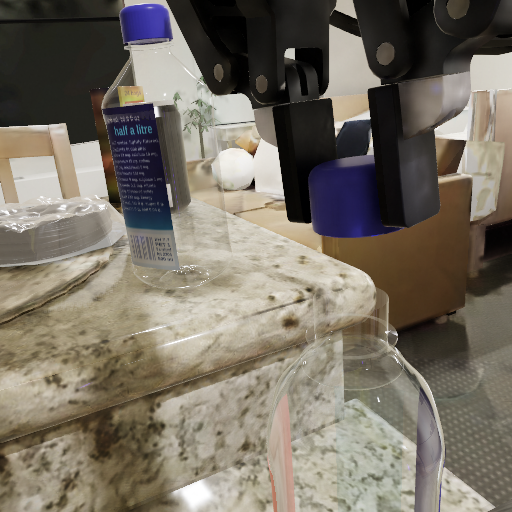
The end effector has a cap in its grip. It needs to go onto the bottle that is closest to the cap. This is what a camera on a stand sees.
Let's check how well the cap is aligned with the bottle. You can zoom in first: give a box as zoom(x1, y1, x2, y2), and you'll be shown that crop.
zoom(220, 80, 500, 360)
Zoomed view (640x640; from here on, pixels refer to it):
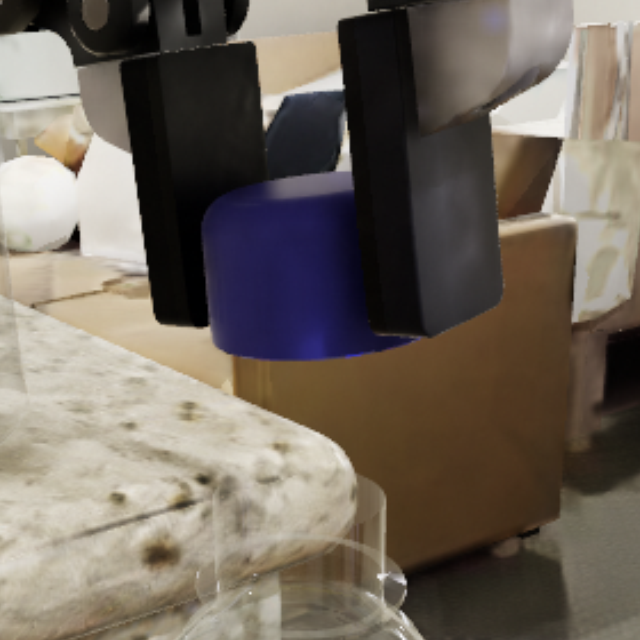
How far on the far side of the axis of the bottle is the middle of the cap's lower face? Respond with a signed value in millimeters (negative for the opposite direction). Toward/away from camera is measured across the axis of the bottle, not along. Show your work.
Lower end at [324, 329], bottle at [297, 496]
Gap along the axis ≈ 26.9 mm
Pushed straight on, it lands at [327, 507]
Its miss has a component of 11.7 px towards the camera
Scale that way ≈ 2.75 px/mm
Offset = 11.7 / 2.75 = 4.3 mm
Final answer: -4.3
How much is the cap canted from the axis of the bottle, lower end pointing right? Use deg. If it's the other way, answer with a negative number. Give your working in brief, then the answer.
Lower end at [324, 329]
20 mm back along its center line: [312, 184]
If it were straight, that would be at [323, 184]
The difference has a component of 10.4 px left
At about 7.68 px/mm, that's 10.4 / 7.68 = 1.4 mm
Its tail end leans asin(1.4 / 20) = 4° that way, so its lower end points right
Final answer: 4
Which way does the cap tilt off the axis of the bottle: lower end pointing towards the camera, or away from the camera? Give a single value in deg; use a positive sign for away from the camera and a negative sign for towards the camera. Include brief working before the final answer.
If it were straight, the cap would be seen about 75° from end-on
It's seen about 76° from end-on
Its tail end leans 76 - 75 = 1° away from the camera, so its lower end points towards the camera
Final answer: -1
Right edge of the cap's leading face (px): [442, 318]
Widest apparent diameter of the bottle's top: 170 px
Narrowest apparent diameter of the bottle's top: 68 px
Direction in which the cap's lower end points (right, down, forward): [0.14, 0.95, 0.29]
